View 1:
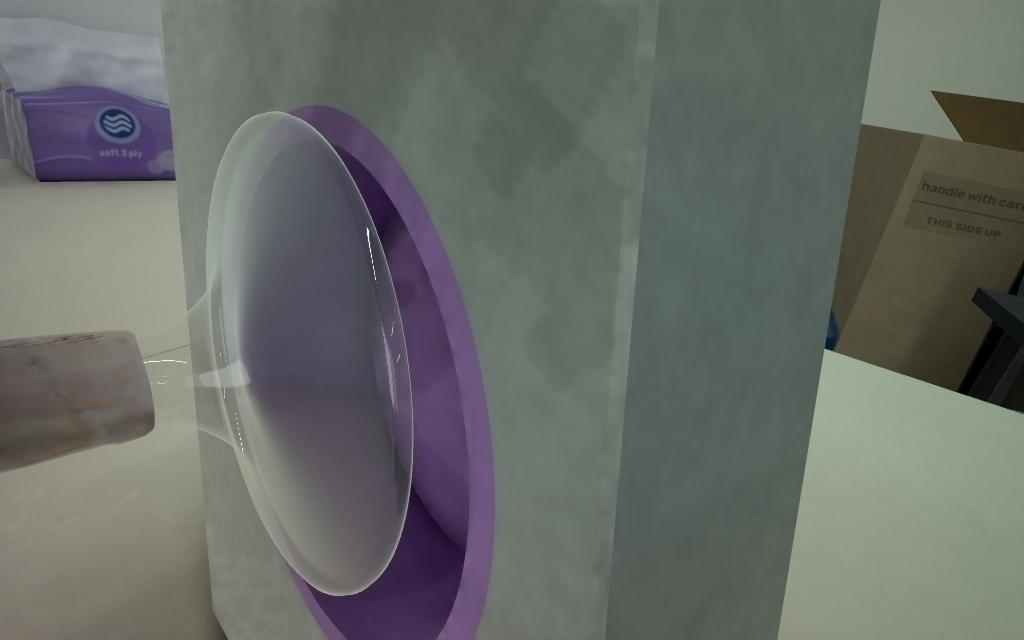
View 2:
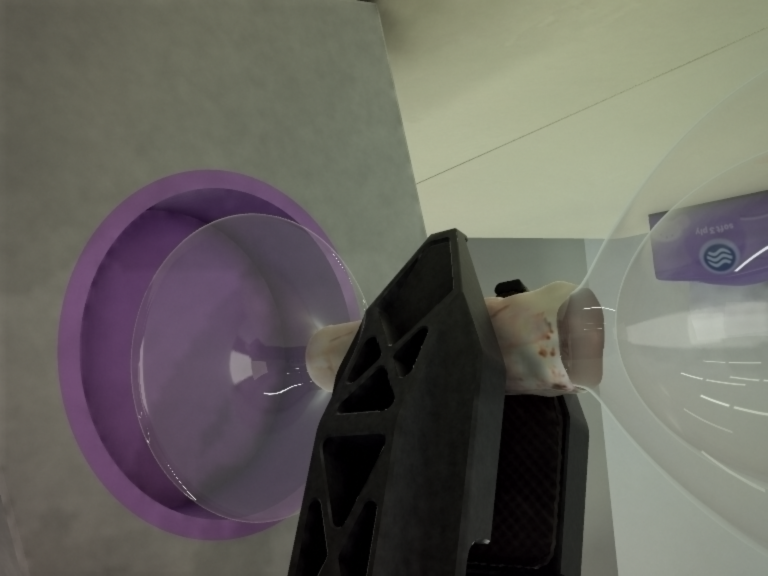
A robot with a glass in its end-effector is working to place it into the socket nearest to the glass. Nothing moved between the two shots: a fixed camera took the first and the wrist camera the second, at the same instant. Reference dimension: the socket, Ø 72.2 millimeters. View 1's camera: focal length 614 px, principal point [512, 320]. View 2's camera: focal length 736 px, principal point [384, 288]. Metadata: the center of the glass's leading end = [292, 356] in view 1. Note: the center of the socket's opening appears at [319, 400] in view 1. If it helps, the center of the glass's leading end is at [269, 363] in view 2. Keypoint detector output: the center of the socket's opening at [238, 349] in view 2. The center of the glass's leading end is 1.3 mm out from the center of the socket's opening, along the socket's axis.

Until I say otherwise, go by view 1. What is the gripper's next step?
Move the glass 7.0 mm toward the bottom of the picture and 4.2 mm nearer to the camera. Then slide it straight in.

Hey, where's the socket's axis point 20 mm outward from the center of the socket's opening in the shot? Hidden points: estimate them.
[163, 433]

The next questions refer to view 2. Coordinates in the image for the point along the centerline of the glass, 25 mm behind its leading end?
[347, 357]

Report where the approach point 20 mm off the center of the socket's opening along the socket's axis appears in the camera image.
[299, 343]

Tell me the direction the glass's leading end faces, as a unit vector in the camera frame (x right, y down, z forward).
[-0.74, 0.12, 0.67]

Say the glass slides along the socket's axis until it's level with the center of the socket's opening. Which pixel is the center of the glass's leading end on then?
[265, 364]

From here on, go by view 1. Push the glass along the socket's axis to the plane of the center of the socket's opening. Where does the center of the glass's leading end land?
[300, 355]

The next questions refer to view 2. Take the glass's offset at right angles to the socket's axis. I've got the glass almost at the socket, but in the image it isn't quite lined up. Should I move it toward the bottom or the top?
top
